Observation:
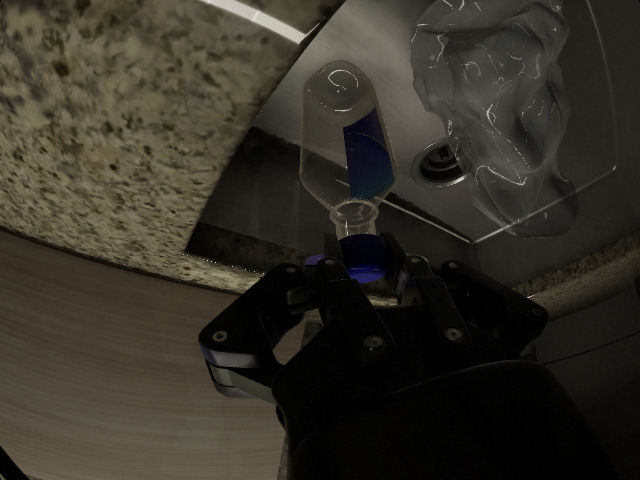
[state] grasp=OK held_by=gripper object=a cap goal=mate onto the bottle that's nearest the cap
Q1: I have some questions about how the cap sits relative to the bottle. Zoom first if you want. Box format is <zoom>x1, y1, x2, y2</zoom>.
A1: <zoom>320, 190, 420, 290</zoom>
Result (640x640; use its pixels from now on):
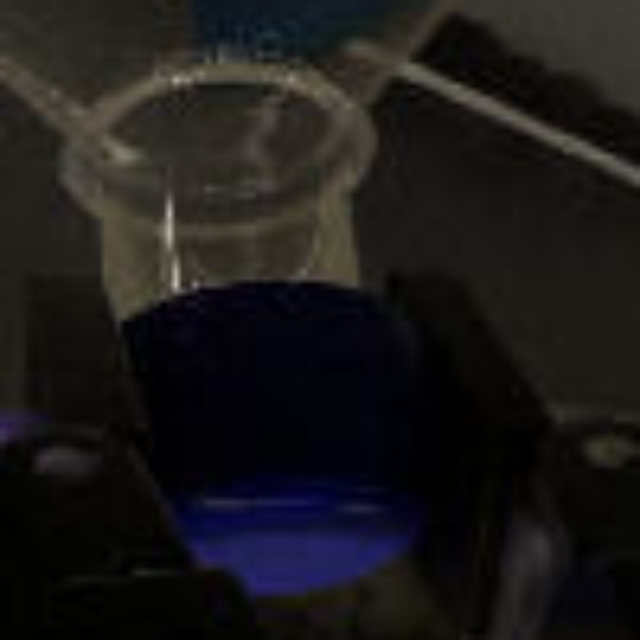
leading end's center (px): (253, 353)
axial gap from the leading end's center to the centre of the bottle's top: 4.3 mm
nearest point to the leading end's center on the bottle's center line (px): (240, 379)
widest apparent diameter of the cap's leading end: 319 px
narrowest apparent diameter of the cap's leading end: 136 px
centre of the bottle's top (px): (236, 339)
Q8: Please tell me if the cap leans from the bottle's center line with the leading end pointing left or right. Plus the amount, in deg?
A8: 0°
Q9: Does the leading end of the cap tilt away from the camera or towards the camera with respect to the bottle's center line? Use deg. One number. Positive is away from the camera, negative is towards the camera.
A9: -1
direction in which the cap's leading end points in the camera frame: [-0.03, -0.89, 0.45]
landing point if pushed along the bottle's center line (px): (249, 312)
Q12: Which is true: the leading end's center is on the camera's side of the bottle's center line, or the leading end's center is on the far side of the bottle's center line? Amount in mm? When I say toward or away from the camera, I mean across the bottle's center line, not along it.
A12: 5.4 mm to the camera's side
